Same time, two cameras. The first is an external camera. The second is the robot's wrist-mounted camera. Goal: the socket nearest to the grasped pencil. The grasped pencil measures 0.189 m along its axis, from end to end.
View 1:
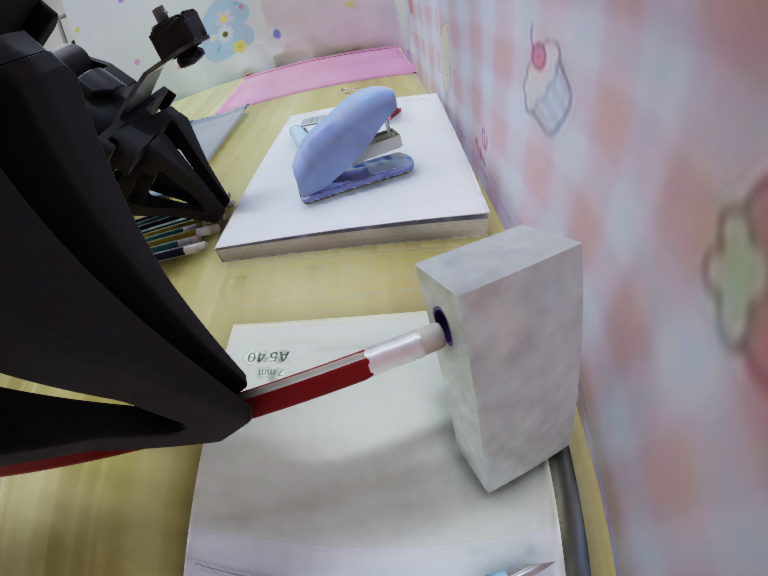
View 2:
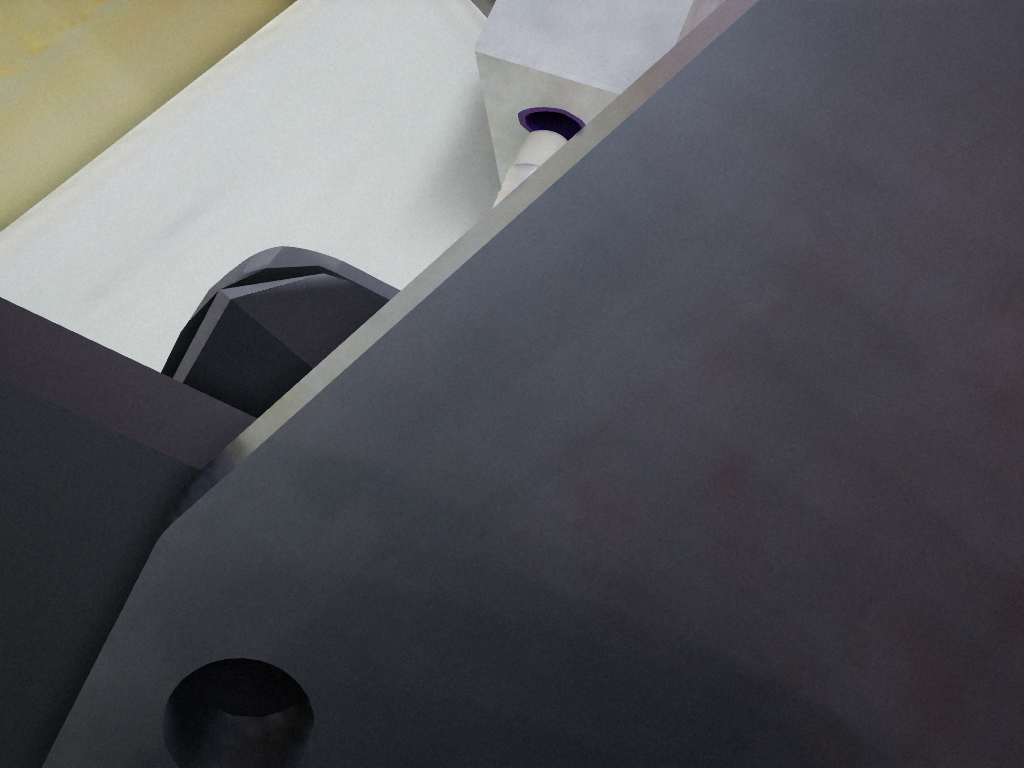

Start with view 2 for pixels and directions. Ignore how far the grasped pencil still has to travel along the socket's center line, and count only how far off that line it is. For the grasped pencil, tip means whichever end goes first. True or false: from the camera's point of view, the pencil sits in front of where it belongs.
False
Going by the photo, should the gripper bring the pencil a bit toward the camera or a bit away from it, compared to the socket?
A bit toward the camera, 2.6 mm.
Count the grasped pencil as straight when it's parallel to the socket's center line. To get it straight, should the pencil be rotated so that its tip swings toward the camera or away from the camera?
Toward the camera
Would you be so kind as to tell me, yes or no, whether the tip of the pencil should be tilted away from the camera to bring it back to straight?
No
